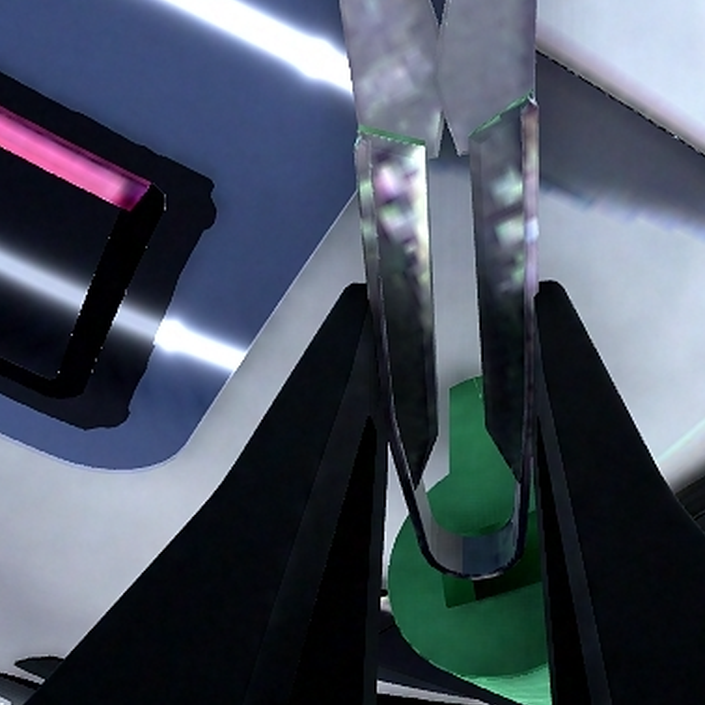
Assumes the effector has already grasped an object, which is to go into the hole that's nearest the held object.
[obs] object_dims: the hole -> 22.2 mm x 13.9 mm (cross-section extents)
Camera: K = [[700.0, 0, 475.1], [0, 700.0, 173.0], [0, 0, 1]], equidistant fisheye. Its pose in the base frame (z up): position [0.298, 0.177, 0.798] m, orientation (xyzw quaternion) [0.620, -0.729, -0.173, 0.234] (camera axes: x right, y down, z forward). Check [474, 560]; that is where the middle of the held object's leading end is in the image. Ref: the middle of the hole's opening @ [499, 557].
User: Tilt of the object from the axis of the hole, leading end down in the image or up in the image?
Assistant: down

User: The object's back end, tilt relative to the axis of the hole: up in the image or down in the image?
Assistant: up

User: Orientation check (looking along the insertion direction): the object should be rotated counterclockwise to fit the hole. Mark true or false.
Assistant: True

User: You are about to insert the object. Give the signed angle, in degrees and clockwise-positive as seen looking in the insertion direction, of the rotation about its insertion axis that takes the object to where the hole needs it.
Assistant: -5°

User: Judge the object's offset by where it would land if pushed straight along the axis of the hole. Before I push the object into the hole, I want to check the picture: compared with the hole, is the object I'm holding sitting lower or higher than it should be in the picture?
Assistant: lower

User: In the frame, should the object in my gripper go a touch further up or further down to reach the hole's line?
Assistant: up

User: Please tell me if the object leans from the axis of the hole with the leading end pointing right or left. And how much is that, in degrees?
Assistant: 21° left

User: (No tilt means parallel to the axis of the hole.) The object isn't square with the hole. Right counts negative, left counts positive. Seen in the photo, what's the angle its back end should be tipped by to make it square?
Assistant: 21°

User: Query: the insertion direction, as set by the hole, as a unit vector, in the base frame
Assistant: [-0.96, -0.28, 0.00]

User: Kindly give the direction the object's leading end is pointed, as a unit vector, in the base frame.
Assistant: [-0.97, 0.11, 0.20]

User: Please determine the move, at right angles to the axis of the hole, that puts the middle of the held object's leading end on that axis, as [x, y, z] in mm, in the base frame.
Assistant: [0.1, -0.3, -5.0]
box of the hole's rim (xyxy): [437, 504, 567, 608]
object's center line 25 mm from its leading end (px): [468, 452]
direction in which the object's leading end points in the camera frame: [0.03, 0.93, 0.37]
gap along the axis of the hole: 11.6 mm
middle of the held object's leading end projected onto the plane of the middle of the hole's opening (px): [501, 583]
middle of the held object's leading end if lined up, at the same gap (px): [472, 533]
